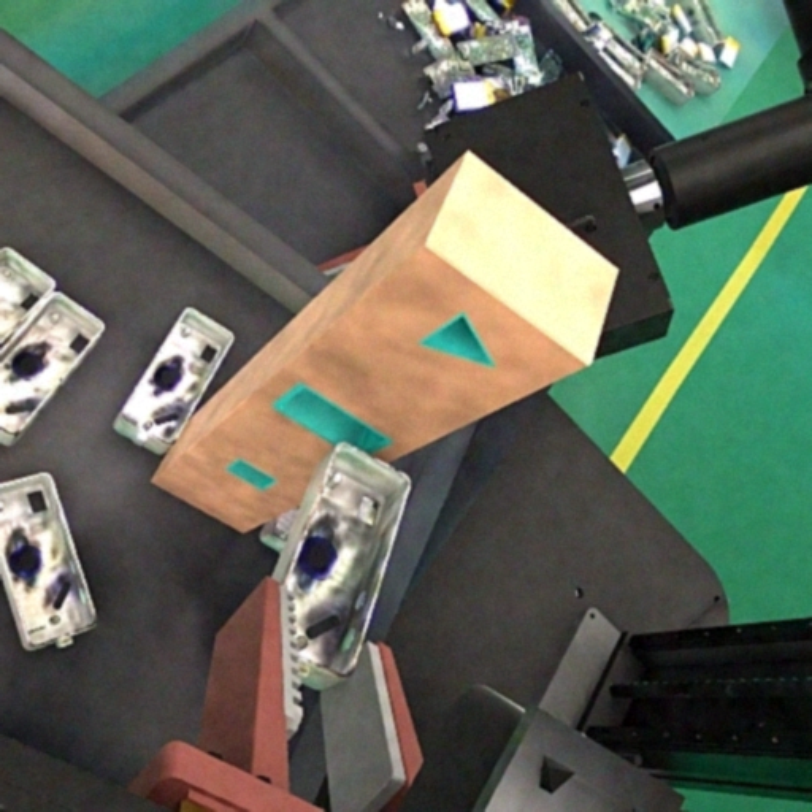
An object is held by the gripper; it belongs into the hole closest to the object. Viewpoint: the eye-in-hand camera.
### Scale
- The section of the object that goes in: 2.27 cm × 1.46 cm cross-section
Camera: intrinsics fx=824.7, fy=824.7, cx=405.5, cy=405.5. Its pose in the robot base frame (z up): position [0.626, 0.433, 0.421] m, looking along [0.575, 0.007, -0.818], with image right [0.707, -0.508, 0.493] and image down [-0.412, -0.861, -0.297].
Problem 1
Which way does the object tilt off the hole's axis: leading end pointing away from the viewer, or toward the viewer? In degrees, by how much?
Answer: Away, 7°

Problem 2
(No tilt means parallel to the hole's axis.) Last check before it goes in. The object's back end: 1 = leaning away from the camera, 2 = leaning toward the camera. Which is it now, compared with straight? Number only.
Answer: 2

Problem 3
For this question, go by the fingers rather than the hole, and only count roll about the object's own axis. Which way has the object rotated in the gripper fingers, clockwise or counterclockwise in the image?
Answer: Counterclockwise

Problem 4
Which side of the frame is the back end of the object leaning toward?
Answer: Right

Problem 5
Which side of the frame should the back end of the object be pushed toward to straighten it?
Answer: Left

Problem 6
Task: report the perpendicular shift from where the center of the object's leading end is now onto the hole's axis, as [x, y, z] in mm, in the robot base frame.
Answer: [-6.5, 10.6, -4.7]

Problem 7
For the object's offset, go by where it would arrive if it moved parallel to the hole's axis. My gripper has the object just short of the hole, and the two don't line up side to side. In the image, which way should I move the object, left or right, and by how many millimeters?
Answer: Left, 13 mm

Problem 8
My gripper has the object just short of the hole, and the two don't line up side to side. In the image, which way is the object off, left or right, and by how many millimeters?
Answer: Right, 13 mm

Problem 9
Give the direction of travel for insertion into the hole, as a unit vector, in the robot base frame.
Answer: [0.85, 0.52, 0.00]

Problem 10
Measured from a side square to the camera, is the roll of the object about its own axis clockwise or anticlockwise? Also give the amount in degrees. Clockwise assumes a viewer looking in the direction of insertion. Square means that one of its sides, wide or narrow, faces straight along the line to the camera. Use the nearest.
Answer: Clockwise, 16°

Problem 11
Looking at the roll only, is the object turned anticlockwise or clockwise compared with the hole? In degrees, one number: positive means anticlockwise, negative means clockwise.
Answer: 5

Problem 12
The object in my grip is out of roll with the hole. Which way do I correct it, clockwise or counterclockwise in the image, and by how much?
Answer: Clockwise, by 5°.

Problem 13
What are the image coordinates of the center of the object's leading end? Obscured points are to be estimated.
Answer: [366, 465]

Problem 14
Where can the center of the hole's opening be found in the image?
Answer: [331, 423]

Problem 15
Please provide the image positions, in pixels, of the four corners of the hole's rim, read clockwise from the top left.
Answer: [278, 408], [304, 387], [385, 439], [355, 455]

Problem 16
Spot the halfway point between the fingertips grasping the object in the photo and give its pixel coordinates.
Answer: [305, 644]

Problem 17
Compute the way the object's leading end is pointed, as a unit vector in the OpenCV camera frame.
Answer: [0.26, -0.76, 0.60]

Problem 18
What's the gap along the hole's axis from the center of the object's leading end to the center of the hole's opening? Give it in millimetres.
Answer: 8 mm

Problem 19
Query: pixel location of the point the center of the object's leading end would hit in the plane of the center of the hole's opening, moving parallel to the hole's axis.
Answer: [376, 442]

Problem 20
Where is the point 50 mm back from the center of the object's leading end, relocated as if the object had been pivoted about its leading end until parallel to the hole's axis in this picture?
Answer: [291, 641]
